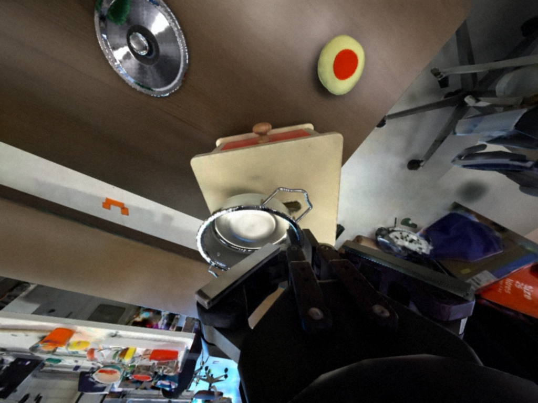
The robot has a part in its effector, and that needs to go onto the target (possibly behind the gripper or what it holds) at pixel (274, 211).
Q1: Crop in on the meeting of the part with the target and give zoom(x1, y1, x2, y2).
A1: zoom(50, 30, 370, 350)
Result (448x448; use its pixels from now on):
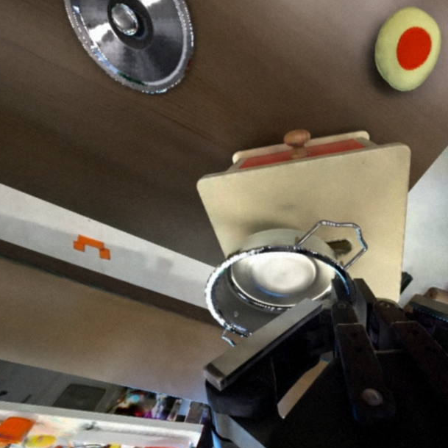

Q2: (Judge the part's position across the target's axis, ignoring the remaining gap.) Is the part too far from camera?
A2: Yes

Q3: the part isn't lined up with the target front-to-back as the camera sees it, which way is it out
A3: back, away from the camera

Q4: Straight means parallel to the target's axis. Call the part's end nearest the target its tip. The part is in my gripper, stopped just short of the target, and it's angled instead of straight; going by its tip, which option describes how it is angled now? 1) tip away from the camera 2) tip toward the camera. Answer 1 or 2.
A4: 2

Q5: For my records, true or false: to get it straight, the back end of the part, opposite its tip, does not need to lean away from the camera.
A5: True
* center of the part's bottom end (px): [284, 273]
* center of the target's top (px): [314, 254]
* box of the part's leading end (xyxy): [228, 227, 338, 307]
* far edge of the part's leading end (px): [286, 307]
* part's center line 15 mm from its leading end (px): [283, 287]
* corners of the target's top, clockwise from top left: [191, 181], [412, 144], [399, 304], [252, 324]
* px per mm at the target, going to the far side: 1.0
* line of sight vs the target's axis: 35°
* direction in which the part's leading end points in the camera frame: [-0.04, -0.60, 0.80]
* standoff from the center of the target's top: 18.4 mm
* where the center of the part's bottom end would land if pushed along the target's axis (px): [285, 259]
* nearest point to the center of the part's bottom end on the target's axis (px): [316, 267]
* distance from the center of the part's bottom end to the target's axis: 25.4 mm
